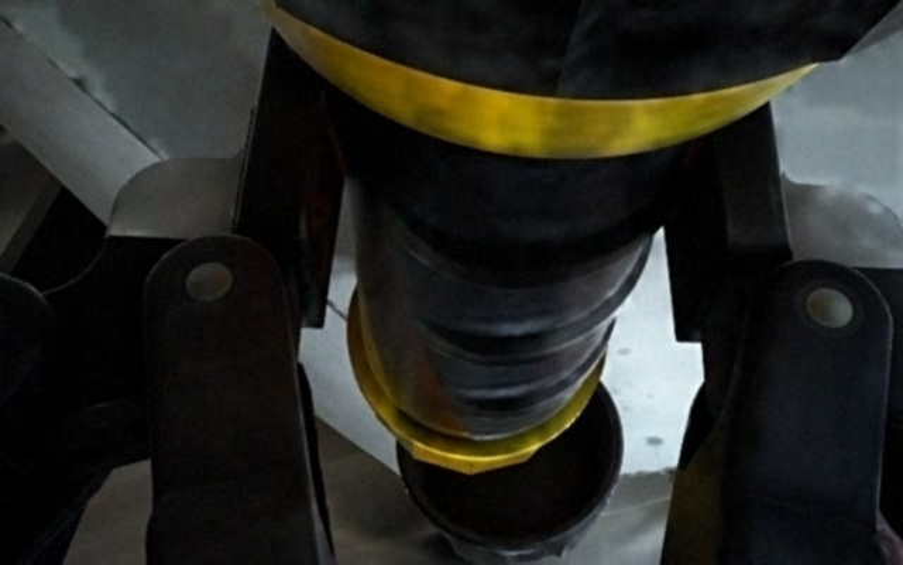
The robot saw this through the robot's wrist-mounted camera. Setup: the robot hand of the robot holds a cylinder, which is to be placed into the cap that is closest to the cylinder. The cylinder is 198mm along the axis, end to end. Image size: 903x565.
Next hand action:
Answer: Tilt the cylinder's back end 5 degrees to the left and 10 degrees further from the camera, pivoting on its leading end. Move the cylinder 7.2 mm to the right and 7.8 mm nearer to the camera. Then push it straight in.
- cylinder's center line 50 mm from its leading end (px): (485, 278)
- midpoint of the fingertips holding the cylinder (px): (514, 21)
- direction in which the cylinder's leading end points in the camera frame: [-0.03, 0.38, 0.92]
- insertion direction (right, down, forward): [0.07, 0.53, 0.84]
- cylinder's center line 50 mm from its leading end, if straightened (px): (457, 234)
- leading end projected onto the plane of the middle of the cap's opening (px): (475, 407)
